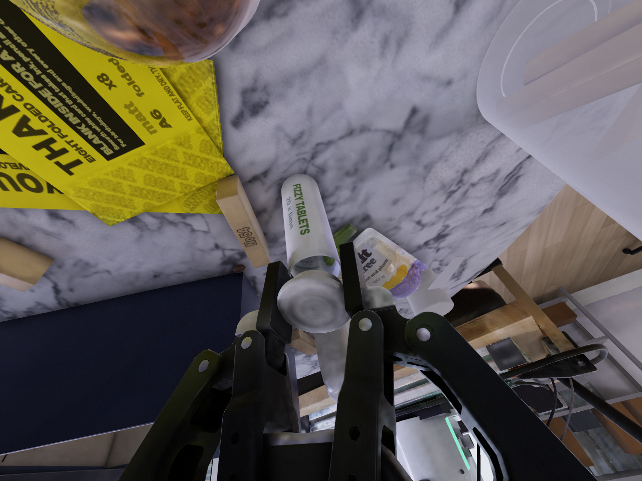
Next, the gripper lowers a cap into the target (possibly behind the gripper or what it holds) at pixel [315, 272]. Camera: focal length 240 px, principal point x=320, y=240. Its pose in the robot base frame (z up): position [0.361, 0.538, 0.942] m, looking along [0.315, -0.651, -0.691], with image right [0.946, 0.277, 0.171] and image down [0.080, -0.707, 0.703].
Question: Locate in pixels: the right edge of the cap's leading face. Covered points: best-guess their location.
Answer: x=344, y=290

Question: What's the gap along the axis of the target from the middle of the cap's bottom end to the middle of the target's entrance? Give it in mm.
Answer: 16 mm

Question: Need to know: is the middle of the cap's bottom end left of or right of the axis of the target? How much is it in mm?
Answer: Left, 1 mm

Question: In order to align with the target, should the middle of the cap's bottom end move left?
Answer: No

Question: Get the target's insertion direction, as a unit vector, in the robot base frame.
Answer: [0.00, 0.00, -1.00]

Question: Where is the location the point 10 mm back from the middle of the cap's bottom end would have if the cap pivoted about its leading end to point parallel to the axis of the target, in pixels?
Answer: x=320, y=310

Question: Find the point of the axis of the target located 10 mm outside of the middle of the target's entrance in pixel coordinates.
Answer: x=318, y=287

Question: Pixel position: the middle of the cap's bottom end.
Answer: x=316, y=291

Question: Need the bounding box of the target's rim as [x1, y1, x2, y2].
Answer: [290, 255, 339, 286]

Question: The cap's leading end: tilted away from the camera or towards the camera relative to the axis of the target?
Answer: Away

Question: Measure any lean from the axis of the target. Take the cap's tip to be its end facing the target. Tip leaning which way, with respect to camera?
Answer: Away from the camera.

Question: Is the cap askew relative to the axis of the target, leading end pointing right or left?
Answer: Right

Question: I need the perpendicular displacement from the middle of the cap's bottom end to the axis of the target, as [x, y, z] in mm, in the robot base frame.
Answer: [3.3, -5.0, 0.0]

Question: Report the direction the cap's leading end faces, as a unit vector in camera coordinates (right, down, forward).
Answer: [0.09, -0.51, 0.85]

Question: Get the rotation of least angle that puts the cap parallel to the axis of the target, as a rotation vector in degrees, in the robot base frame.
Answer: [10, 18, 0]

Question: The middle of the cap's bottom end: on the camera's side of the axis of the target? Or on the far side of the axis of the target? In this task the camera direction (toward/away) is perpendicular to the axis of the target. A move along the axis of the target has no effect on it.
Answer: Camera's side

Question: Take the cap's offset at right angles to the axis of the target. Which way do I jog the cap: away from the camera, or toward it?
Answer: away

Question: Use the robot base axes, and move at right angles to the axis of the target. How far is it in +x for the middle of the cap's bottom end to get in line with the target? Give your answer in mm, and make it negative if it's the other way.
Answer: 3

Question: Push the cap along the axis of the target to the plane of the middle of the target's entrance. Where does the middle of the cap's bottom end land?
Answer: x=312, y=266
